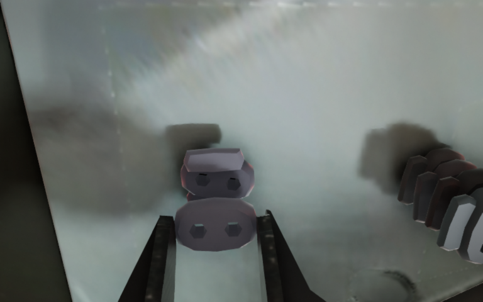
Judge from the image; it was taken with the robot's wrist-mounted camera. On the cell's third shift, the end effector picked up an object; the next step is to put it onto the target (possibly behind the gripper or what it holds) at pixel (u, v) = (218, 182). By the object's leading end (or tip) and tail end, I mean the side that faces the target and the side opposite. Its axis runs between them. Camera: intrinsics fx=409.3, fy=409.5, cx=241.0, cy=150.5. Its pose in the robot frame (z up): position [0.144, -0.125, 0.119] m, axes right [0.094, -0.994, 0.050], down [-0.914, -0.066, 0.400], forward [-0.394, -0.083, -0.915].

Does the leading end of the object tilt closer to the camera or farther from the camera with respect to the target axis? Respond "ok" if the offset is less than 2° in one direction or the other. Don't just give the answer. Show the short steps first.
If it were straight, the object would be seen about 33° from end-on
It's seen about 25° from end-on
Its tail end leans 33 - 25 = 8° closer to the camera, so its leading end points farther from the camera
Answer: Farther
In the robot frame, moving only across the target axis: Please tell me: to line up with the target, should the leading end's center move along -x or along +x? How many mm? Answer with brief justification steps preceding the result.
Move right ≈ 0.5 mm, along [0.06, -1.00, 0.00]
Move farther from the camera ≈ -5.3 mm, along [-1.00, -0.06, 0.00]
x: 0.5 × 0.06 + -5.3 × -1.0 = 5.3 mm
Answer: 5.3 mm +x
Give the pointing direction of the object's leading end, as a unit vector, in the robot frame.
[-0.15, -0.02, -0.99]
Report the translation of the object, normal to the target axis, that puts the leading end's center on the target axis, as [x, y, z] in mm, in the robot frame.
[5.4, -0.1, 0.0]
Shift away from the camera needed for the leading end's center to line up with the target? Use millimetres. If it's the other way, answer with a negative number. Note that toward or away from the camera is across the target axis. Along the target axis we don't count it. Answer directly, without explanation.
-5.3
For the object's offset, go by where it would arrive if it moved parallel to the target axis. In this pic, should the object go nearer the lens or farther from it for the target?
Nearer
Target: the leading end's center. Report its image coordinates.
(216, 218)
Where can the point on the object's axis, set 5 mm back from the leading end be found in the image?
(215, 226)
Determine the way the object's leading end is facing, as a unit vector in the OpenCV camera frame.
[-0.04, -0.26, 0.96]
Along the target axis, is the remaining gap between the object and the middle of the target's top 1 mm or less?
No
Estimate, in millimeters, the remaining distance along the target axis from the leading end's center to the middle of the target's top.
10.9 mm
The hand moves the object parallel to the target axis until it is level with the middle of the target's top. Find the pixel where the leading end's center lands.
(216, 198)
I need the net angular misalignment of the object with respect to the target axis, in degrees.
8
